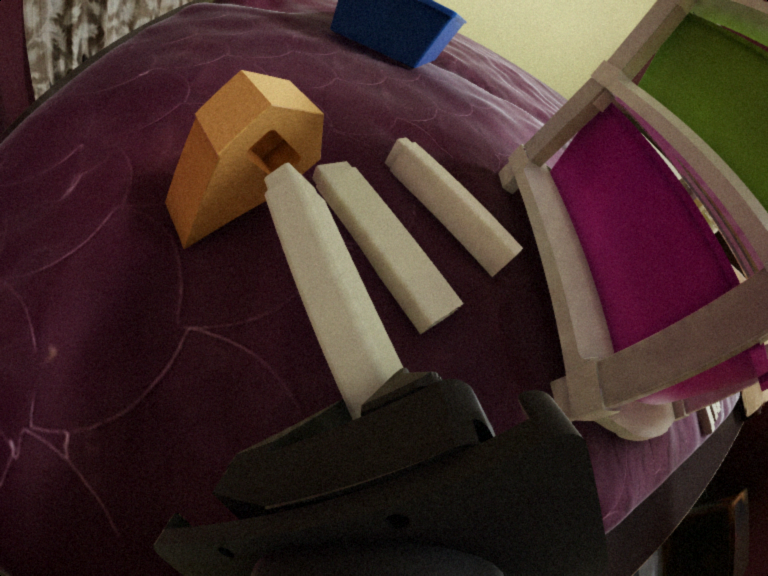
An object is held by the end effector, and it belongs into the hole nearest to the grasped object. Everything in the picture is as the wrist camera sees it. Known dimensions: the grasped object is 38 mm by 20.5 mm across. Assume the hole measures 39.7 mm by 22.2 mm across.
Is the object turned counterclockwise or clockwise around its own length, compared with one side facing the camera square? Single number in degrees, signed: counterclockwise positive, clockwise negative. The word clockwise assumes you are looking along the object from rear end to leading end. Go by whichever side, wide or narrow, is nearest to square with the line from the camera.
18
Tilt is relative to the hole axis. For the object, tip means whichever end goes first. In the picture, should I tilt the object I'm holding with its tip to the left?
Yes
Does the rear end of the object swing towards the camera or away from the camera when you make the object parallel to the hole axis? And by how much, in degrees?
away, 4°
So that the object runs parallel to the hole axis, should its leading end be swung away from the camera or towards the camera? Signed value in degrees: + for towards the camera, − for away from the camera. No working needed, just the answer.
4
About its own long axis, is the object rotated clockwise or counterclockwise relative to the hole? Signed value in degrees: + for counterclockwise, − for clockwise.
0
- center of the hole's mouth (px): (275, 156)
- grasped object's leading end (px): (291, 184)
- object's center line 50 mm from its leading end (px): (321, 257)
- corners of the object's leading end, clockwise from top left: (262, 178), (287, 161), (316, 189), (294, 204)
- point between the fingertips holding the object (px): (387, 390)
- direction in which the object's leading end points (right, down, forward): [-0.42, -0.86, 0.29]
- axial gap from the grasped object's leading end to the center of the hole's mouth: 25.4 mm
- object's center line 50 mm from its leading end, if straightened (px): (339, 249)
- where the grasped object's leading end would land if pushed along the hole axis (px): (271, 158)
